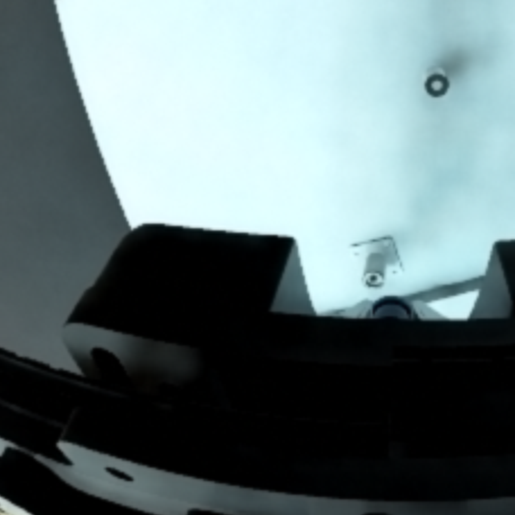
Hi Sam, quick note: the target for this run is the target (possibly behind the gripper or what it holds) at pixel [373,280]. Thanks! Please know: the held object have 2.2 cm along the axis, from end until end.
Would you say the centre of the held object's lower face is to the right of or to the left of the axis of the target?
Right
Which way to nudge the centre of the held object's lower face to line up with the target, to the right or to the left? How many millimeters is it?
7 mm left
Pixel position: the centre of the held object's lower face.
[391, 313]
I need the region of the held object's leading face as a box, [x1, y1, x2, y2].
[369, 294, 413, 332]
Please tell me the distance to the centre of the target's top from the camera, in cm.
19.4 cm
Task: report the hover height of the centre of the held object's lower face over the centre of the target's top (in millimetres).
21
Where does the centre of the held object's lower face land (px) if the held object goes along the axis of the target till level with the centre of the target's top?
[393, 282]
